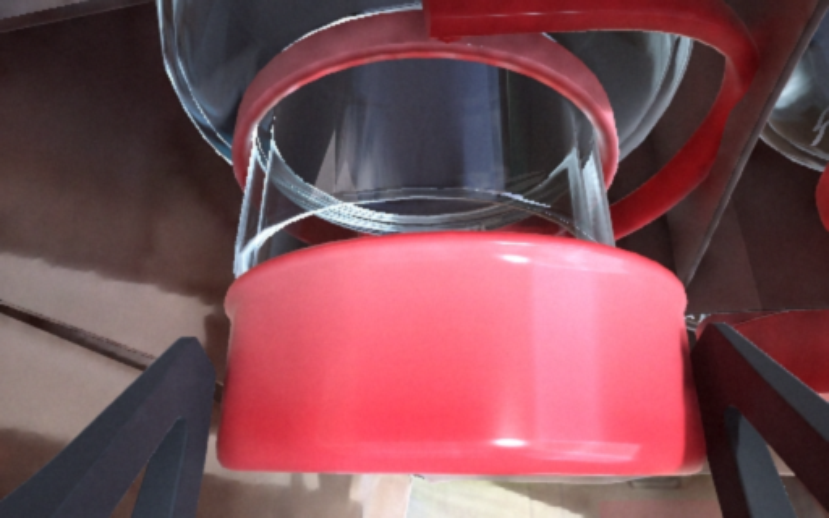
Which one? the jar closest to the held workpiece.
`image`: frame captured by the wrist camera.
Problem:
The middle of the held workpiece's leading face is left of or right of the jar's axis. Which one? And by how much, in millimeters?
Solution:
right, 7 mm

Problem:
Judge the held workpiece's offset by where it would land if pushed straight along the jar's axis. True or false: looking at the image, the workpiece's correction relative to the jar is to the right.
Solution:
False

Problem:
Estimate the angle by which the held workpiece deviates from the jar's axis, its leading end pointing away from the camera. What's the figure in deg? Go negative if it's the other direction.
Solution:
-4

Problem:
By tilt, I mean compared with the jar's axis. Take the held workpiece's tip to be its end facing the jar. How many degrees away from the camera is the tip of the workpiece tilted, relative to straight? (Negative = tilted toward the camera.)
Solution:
-4°

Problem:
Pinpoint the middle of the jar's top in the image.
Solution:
(423, 292)

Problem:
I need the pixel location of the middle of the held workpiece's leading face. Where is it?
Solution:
(449, 317)

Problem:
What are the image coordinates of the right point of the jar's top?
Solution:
(609, 291)

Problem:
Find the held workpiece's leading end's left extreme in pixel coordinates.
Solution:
(239, 317)

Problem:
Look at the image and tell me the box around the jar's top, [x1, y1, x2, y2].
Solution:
[235, 193, 616, 344]

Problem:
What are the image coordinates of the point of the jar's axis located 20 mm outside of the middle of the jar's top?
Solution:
(423, 366)

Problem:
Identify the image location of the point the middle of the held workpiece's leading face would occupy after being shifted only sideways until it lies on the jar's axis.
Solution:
(423, 320)

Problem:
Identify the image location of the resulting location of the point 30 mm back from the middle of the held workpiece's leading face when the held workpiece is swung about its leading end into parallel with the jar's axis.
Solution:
(451, 439)

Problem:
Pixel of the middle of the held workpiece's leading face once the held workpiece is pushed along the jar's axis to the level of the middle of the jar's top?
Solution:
(448, 289)
